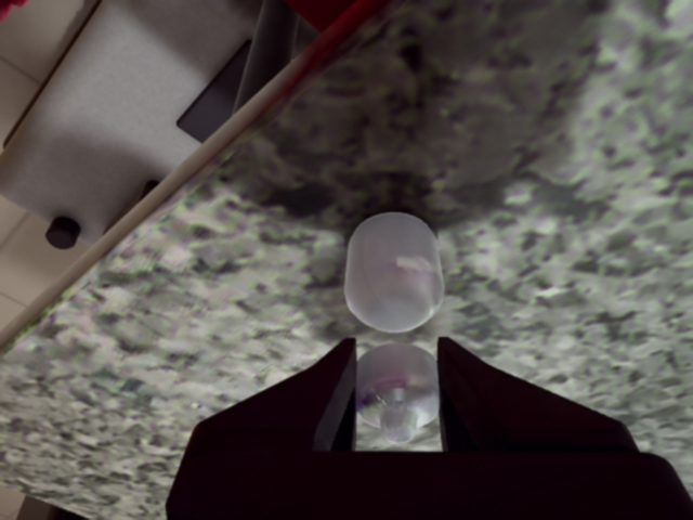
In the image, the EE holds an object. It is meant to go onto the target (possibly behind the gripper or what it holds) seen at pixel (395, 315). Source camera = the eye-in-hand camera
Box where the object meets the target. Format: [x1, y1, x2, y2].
[250, 260, 480, 490]
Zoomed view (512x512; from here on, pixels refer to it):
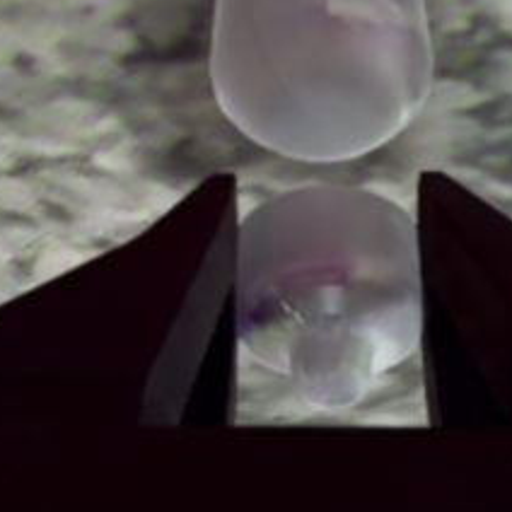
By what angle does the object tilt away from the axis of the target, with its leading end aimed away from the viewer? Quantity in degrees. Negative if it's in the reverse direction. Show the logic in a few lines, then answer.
Leading end at (326, 240)
20 mm back along its center line: (331, 385)
If it were straight, that would be at (331, 387)
The difference has a component of 1.5 px toward the viewer
At about 4.74 px/mm, that's 1.5 / 4.74 = 0.3 mm
Its tail end leans asin(0.3 / 20) = 1° that way, so its leading end points away from the viewer
=> 1
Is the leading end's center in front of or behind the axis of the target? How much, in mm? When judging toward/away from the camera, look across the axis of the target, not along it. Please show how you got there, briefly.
Leading end at (326, 240), target at (323, 124)
Gap along the axis ≈ 17.2 mm
Pushed straight on, it lands at (323, 132)
Its miss has a component of 8.4 px away from the viewer
Scale that way ≈ 5.04 px/mm
Offset = 8.4 / 5.04 = 1.7 mm
=> 1.7 mm behind
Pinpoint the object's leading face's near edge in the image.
(324, 180)
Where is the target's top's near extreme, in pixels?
(321, 79)
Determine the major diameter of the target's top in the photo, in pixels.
131
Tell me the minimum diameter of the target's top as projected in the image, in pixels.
85
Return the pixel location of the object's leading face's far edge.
(328, 295)
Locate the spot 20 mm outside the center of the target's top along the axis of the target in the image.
(327, 251)
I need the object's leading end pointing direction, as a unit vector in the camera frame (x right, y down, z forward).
[0.03, -0.69, 0.72]
